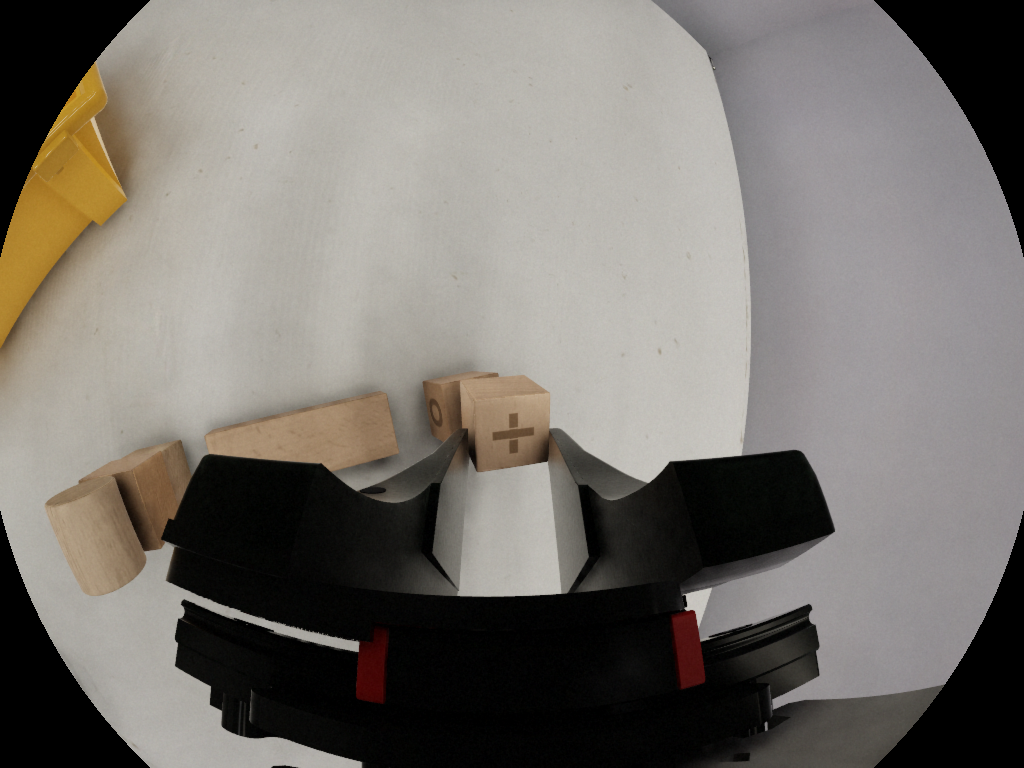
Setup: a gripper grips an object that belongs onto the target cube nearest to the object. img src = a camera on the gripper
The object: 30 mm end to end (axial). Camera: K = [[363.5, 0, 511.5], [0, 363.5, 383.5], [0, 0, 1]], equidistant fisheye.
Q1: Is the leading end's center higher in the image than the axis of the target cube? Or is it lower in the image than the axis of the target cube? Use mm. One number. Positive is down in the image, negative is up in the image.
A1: -2.4

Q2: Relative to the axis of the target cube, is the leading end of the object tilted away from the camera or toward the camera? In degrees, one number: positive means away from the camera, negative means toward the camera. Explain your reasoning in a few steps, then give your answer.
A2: Leading end at [493, 408]
30 mm back along its center line: [513, 433]
If it were straight, that would be at [530, 417]
The difference has a component of 10.5 px toward the camera
At about 2.18 px/mm, that's 10.5 / 2.18 = 4.8 mm
Its back end leans asin(4.8 / 30) = 9° that way, so its leading end points away from the camera
So: 9

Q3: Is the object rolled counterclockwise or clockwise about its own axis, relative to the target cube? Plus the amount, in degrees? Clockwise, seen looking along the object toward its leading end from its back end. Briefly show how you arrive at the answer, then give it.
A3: Across its leading end, its midline runs from [461, 412] to [524, 405]
Matched to the target cube, that would run from [461, 414] to [524, 403]
So it's rolled about 4° clockwise
So: clockwise, 4°

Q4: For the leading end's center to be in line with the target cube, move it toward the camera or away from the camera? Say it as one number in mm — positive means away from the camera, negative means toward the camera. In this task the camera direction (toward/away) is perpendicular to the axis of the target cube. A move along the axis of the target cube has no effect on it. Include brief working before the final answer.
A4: Leading end at [493, 408], target cube at [475, 409]
Gap along the axis ≈ 9.1 mm
Pushed straight on, it lands at [484, 406]
Its miss has a component of 7.7 px away from the camera
Scale that way ≈ 1.89 px/mm
Offset = 7.7 / 1.89 = 4.1 mm
So: -4.1

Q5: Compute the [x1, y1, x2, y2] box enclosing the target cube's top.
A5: [440, 371, 507, 448]

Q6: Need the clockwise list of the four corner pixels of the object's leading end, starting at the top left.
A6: [459, 379], [524, 374], [524, 434], [462, 442]

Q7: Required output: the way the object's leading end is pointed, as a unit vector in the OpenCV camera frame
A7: [-0.30, -0.25, 0.92]

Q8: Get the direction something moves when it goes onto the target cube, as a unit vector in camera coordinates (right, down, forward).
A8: [-0.51, -0.06, 0.86]

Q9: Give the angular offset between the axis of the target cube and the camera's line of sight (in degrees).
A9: 26°
